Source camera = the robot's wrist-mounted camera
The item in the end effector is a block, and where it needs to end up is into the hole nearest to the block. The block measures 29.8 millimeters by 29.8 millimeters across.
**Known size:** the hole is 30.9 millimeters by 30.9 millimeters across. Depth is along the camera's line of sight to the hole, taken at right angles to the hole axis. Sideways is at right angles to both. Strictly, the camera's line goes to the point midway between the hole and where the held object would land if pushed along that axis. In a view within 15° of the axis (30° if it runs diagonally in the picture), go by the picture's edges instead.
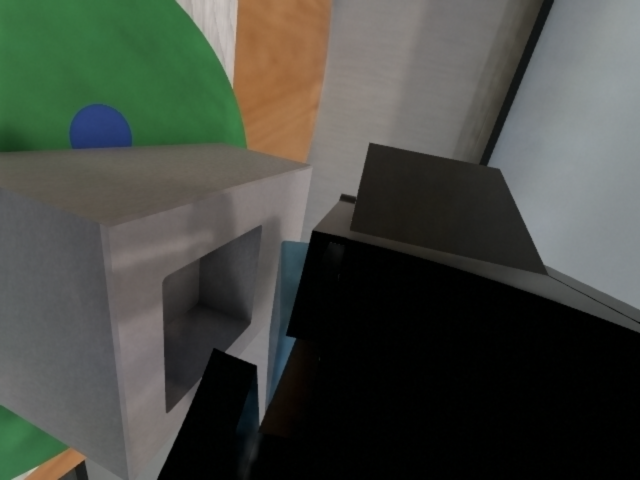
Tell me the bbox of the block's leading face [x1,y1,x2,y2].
[262, 238, 281, 439]

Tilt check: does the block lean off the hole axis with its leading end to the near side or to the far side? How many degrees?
near side, 19°

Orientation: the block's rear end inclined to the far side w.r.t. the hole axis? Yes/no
yes

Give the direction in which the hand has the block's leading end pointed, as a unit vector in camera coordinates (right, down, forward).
[-0.98, -0.11, -0.18]

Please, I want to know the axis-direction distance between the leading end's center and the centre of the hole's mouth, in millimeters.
11.7 mm

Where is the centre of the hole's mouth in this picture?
[220, 308]

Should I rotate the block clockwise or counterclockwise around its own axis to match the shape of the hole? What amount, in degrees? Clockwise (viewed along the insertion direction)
clockwise, 3°

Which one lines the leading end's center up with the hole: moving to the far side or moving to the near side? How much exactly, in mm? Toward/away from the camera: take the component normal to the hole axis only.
near side, 4.1 mm

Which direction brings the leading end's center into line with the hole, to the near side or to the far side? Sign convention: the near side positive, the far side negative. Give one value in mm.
4.1

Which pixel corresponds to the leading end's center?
[273, 328]

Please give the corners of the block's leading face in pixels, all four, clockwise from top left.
[281, 238], [280, 325], [262, 439], [269, 330]

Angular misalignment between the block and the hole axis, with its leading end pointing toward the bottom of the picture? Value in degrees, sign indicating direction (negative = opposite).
18

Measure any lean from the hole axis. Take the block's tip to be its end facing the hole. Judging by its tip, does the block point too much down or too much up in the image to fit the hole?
down

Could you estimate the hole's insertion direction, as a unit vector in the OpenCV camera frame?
[-0.93, -0.29, 0.23]

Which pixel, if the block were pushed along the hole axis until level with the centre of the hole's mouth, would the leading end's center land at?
[227, 310]
